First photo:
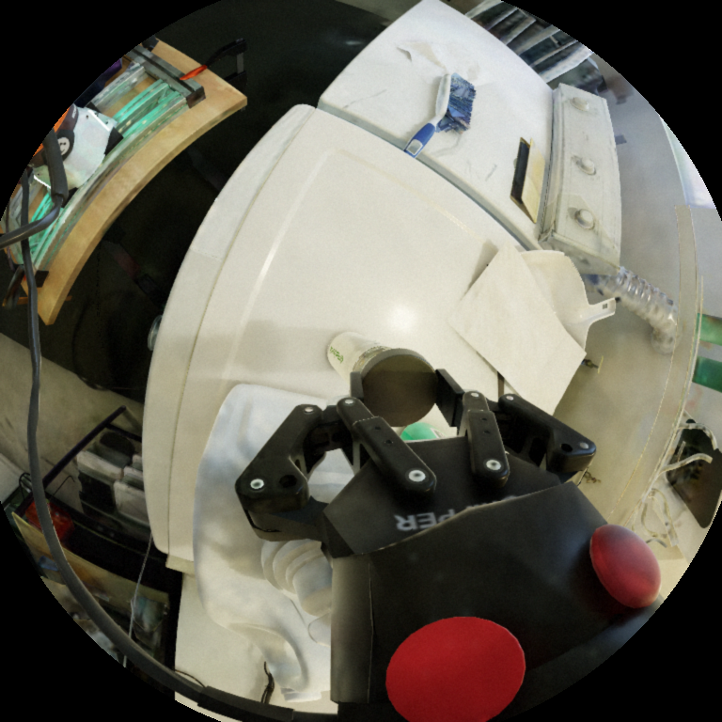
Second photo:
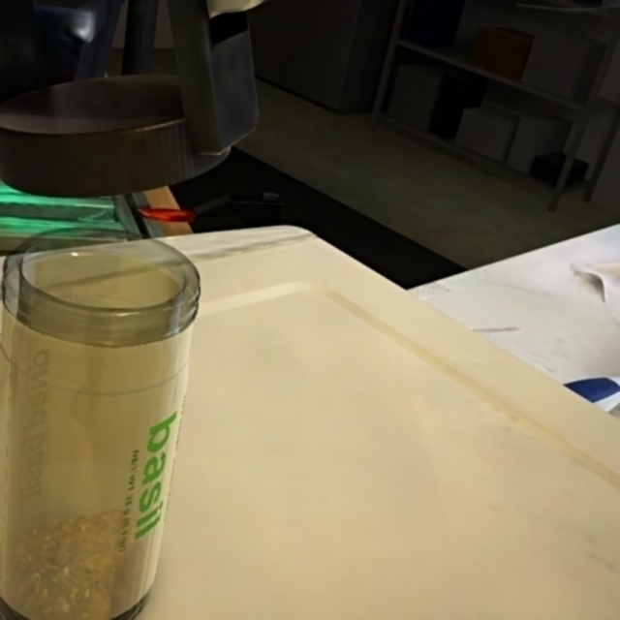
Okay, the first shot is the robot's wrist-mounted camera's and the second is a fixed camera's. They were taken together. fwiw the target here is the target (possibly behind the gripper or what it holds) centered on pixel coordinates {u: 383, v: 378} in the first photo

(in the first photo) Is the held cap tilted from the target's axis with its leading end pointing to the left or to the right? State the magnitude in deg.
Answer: 13° right

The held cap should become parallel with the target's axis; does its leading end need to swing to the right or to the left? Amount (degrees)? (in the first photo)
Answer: 13° left

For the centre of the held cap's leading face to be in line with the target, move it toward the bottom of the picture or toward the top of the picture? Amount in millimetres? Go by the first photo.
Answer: 2.9 mm down

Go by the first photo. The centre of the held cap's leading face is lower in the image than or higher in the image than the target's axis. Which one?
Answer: higher

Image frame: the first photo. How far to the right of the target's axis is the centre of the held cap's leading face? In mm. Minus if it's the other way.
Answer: -1.6

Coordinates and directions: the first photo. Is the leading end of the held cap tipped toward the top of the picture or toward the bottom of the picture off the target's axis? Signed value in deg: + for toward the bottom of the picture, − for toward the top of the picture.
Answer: -6

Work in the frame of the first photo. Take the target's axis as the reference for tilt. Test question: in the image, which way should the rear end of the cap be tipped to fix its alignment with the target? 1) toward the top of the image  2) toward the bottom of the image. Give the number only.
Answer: 1
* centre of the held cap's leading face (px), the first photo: [396, 385]
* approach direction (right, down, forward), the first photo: [-0.31, -0.22, 0.93]
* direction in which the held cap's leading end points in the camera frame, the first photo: [-0.08, -0.33, 0.94]
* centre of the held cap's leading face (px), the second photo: [117, 157]
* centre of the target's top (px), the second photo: [105, 266]
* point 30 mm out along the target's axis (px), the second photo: [117, 145]
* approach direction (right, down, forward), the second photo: [-0.20, 0.86, 0.46]
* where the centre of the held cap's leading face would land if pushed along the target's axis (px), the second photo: [107, 259]
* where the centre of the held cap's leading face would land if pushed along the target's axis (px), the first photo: [381, 374]
